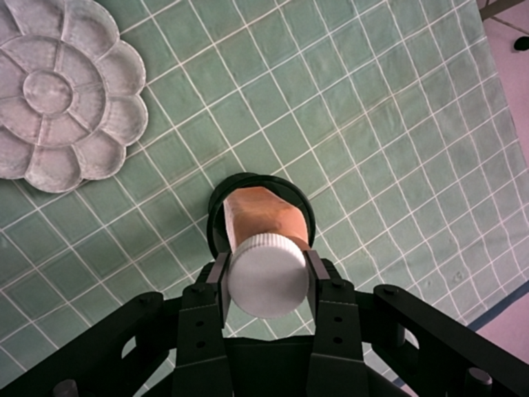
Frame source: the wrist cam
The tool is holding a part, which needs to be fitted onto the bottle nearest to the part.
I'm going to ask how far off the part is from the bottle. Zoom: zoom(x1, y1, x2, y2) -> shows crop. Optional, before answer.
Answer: zoom(170, 190, 350, 370)
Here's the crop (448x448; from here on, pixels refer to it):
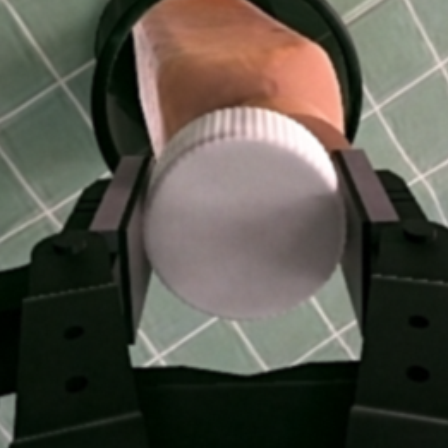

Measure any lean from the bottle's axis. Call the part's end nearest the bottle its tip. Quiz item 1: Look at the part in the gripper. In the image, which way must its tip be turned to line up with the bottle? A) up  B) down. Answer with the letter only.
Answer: B

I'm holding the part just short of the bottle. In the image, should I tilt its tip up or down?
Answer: Down

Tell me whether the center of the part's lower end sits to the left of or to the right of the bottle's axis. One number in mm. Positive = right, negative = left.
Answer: -12

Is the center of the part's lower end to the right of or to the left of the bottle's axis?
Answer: Left

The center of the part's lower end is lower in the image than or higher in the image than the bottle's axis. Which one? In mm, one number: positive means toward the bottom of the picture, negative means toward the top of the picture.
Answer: -1

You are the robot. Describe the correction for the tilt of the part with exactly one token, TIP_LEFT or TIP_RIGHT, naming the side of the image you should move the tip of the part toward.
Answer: TIP_LEFT

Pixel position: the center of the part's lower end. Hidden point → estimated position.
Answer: (243, 196)

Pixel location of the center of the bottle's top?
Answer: (288, 186)

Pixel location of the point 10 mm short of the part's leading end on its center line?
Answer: (244, 218)

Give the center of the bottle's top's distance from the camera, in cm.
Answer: 16.3 cm

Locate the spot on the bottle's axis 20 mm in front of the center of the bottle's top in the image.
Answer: (315, 225)

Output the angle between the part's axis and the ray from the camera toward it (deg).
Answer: 25.8

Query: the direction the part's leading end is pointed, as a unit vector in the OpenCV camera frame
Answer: [0.00, -0.20, 0.98]

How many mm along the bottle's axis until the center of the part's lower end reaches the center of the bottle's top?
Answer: 6 mm

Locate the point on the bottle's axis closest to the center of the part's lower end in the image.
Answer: (295, 197)

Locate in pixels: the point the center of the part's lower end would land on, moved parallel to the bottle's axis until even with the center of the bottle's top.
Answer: (237, 185)

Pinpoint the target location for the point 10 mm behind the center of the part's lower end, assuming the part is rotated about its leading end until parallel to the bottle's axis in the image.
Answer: (254, 216)

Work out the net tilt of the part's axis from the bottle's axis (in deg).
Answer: 12.1
